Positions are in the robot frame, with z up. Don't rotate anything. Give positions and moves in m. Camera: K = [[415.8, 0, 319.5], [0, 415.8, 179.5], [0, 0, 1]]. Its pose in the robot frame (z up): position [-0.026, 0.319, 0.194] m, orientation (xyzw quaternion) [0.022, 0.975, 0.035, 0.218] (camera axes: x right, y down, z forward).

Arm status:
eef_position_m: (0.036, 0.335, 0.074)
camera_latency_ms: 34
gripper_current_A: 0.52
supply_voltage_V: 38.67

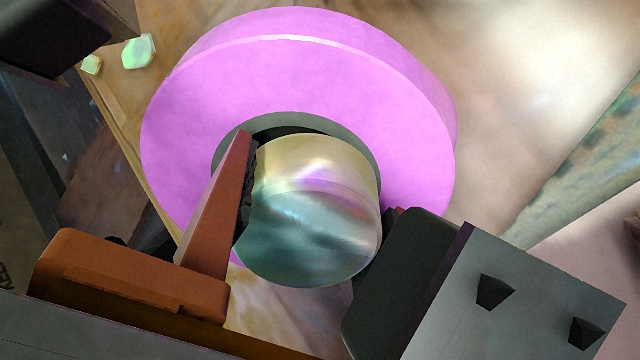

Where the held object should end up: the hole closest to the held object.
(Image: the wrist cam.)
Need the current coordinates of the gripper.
(0.036, 0.335, 0.074)
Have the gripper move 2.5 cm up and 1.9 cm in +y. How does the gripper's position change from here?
(0.000, 0.019, 0.025)
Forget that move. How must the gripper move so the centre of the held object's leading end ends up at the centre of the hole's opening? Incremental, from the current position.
(0.005, -0.002, -0.001)
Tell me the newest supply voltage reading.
38.67 V
